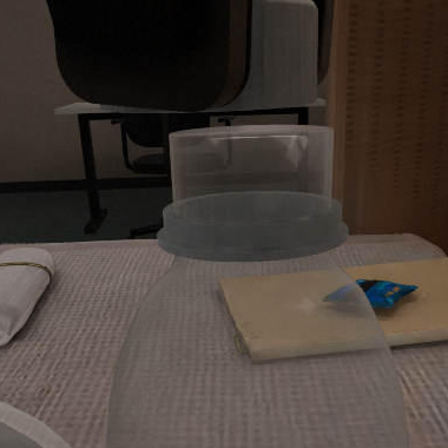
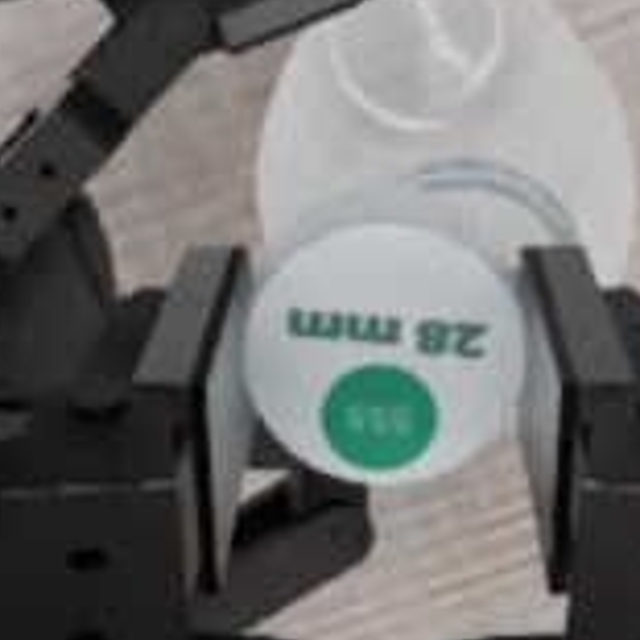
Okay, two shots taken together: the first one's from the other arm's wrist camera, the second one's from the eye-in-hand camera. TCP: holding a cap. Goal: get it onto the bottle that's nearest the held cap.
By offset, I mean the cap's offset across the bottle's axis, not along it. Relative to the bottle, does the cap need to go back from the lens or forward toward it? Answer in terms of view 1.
Back from the lens, 8 mm.
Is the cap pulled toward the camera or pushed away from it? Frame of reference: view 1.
pulled
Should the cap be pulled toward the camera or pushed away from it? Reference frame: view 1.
pushed
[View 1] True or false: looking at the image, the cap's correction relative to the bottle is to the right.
True
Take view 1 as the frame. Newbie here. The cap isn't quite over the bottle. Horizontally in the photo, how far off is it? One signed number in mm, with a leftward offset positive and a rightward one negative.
+6 mm
